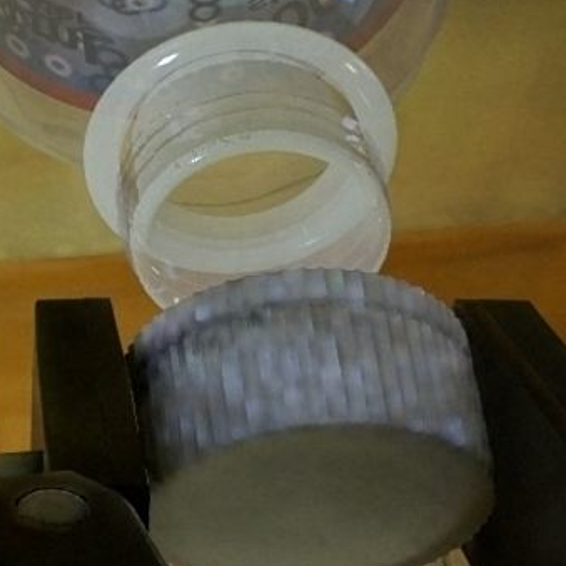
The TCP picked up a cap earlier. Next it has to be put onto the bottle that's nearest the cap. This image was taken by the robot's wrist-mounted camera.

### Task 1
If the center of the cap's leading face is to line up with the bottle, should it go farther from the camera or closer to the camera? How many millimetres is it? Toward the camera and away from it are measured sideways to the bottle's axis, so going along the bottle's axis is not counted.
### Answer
0.3 mm farther
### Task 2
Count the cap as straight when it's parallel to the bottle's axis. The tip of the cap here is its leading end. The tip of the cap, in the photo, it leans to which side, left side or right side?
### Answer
right
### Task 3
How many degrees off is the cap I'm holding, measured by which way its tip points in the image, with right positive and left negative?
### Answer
3°
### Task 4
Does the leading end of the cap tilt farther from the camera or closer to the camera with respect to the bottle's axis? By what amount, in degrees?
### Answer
13° closer
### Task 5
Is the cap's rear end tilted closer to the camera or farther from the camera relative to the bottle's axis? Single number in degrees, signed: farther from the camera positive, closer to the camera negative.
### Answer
13
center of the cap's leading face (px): x=291, y=363
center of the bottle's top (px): x=261, y=242
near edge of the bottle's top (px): x=237, y=142
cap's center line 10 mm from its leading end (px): x=308, y=465
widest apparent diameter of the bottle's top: 263 px
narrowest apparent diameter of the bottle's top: 195 px
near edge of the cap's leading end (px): x=266, y=267
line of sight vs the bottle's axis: 42°
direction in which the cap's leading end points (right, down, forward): [-0.01, -0.72, 0.70]
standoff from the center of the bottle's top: 16.7 mm
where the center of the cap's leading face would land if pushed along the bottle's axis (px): x=262, y=239
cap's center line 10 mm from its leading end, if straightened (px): x=311, y=448
